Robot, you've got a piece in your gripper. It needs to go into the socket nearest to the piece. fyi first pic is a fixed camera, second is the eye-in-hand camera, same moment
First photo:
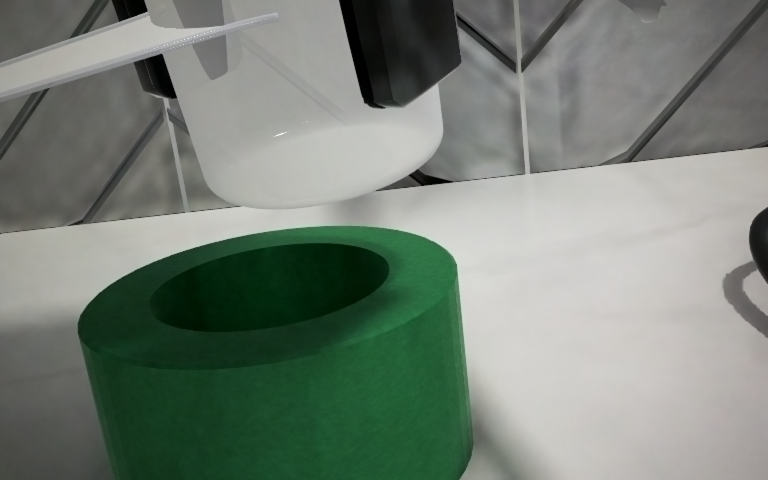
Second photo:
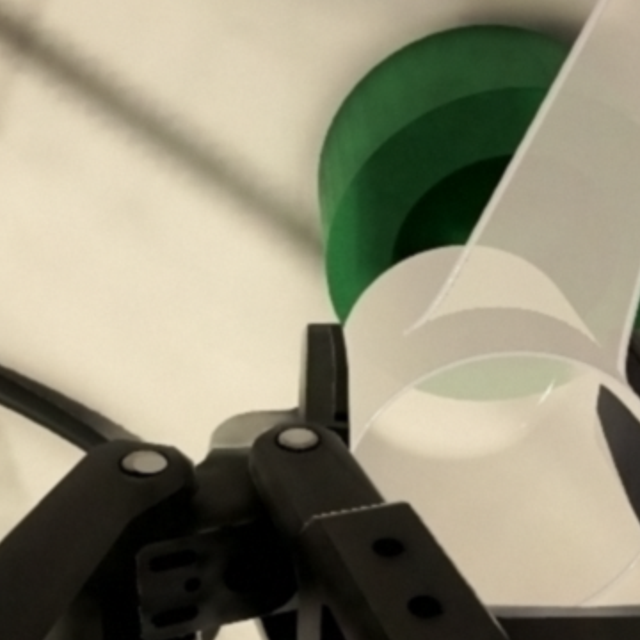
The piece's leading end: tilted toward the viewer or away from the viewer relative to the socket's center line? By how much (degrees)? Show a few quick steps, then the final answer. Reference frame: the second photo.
Leading end at [455, 351]
30 mm back along its center line: [483, 435]
If it were straight, that would be at [485, 459]
The difference has a component of 22.0 px toward the viewer
At about 4.68 px/mm, that's 22.0 / 4.68 = 4.7 mm
Its rear end leans asin(4.7 / 30) = 9° that way, so its leading end points away from the viewer
Answer: Away, 9°
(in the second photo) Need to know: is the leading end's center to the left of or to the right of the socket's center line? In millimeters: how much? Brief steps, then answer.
Leading end at [455, 351], socket at [506, 261]
Gap along the axis ≈ 22.9 mm
Pushed straight in, it lands at [437, 286]
Its miss has a component of 72.8 px to the left
Scale that way ≈ 4.95 px/mm
Offset = 72.8 / 4.95 = 14.7 mm
Answer: Left, 14.7 mm
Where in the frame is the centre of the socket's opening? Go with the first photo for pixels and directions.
[270, 282]
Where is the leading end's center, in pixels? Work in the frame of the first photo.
[326, 162]
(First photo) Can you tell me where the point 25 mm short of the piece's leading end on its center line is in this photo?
[296, 28]
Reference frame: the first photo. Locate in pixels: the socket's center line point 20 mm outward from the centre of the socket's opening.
[254, 183]
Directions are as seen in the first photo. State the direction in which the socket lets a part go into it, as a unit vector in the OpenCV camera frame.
[0.11, 0.95, 0.30]
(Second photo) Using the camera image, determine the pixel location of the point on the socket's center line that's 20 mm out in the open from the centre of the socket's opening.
[527, 315]
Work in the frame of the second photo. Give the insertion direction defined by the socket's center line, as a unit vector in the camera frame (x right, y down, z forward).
[-0.08, -0.55, 0.83]
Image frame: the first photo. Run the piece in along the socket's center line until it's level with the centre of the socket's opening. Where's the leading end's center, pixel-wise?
[343, 279]
